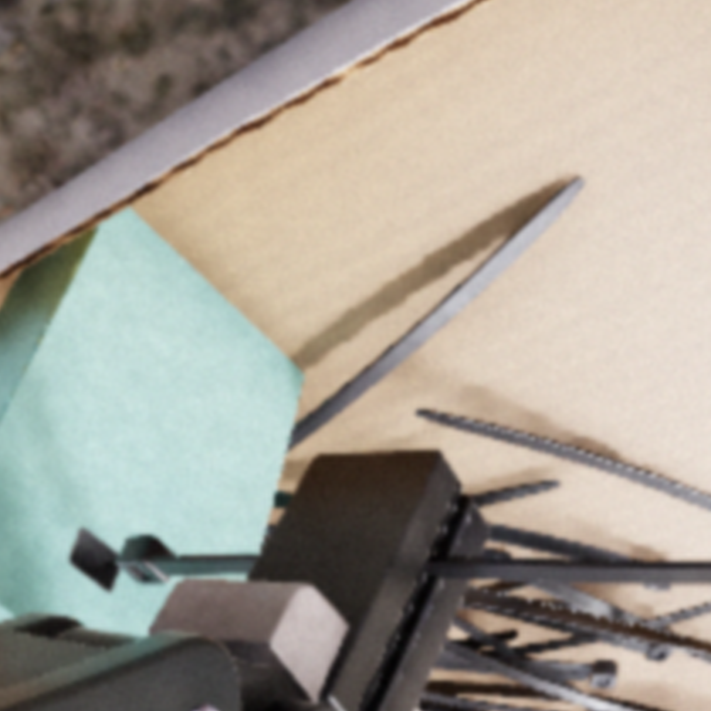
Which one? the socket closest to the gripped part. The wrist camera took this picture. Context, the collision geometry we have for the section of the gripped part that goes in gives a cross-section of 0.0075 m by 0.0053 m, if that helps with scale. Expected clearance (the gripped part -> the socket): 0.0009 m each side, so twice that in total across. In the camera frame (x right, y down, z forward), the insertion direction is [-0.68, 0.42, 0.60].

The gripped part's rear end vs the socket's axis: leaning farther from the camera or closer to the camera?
closer
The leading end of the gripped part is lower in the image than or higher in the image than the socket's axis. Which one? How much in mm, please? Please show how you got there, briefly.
Leading end at (131, 561), socket at (96, 559)
Gap along the axis ≈ 8.2 mm
Pushed straight in, it lands at (99, 572)
Its miss has a component of 12.5 px down in the image
Scale that way ≈ 5.97 px/mm
Offset = 12.5 / 5.97 = 2.1 mm
So: lower, 2.1 mm
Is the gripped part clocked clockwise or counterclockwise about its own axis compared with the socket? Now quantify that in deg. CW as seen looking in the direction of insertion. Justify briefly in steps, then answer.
Across its leading end, its midline runs from (124, 574) to (137, 548)
Matched to the socket, that would run from (124, 573) to (137, 548)
So it's rolled about 1° counterclockwise
So: counterclockwise, 1 degree
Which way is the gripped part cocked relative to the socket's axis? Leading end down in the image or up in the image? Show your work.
Leading end at (131, 561)
50 mm back along its center line: (393, 559)
If it were straight, that would be at (378, 467)
The difference has a component of 90.2 px down in the image
At about 7.54 px/mm, that's 90.2 / 7.54 = 12.0 mm
Its rear end leans asin(12.0 / 50) = 14° that way, so its leading end points up in the image
So: up
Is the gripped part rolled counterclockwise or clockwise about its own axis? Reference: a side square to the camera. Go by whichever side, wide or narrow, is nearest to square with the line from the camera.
clockwise
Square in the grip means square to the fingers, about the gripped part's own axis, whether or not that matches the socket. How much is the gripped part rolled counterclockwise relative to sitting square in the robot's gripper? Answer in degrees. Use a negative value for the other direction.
5
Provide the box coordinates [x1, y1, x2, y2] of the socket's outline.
[69, 527, 122, 592]
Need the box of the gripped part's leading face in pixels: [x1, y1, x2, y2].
[110, 535, 151, 586]
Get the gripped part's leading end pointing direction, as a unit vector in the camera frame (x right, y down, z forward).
[-0.71, 0.19, 0.68]
